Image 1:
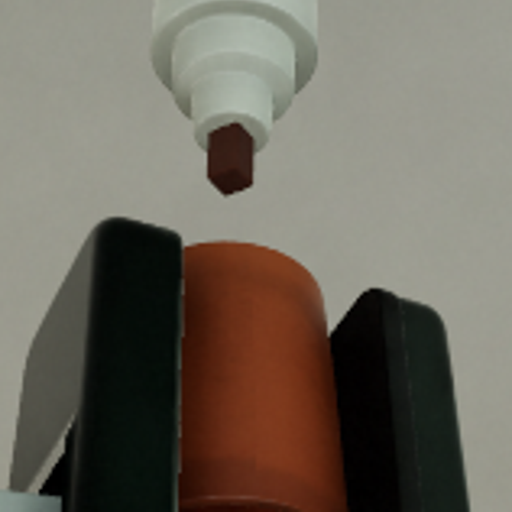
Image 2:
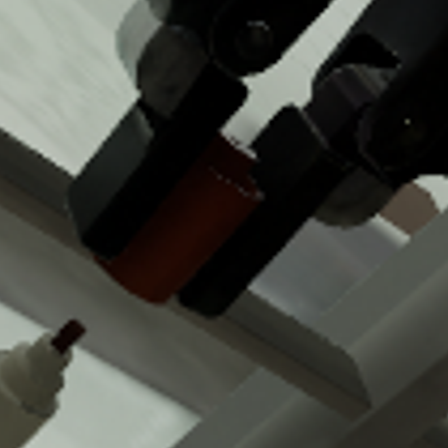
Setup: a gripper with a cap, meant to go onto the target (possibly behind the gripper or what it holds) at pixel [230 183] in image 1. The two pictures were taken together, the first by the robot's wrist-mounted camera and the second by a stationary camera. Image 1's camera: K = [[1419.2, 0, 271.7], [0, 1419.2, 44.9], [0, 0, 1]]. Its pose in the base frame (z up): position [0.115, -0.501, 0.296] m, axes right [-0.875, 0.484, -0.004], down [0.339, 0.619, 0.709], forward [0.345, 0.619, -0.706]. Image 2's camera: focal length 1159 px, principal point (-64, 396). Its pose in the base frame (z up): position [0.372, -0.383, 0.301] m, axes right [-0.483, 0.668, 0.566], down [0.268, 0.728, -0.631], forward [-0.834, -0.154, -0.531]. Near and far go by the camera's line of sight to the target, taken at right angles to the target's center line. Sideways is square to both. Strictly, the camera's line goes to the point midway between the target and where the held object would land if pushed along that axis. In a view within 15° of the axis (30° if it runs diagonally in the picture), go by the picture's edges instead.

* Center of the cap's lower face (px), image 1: (224, 306)
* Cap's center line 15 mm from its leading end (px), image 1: (224, 449)
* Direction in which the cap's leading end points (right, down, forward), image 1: [-0.03, -0.64, 0.77]
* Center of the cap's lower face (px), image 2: (126, 272)
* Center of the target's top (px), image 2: (78, 325)
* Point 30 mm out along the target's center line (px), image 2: (184, 213)
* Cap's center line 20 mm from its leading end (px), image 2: (198, 188)
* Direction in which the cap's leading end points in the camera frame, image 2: [-0.56, 0.69, 0.46]
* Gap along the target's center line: 14.5 mm
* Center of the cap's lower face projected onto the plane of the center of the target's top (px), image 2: (77, 325)
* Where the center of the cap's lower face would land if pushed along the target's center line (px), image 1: (228, 182)
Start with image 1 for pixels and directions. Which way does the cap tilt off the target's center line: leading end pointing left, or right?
Left
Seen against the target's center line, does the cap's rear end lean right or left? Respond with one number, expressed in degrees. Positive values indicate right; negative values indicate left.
1.7
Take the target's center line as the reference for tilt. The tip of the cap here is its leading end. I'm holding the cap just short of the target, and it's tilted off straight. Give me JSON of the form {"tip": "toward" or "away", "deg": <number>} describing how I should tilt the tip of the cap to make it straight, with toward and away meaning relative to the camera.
{"tip": "toward", "deg": 5.3}
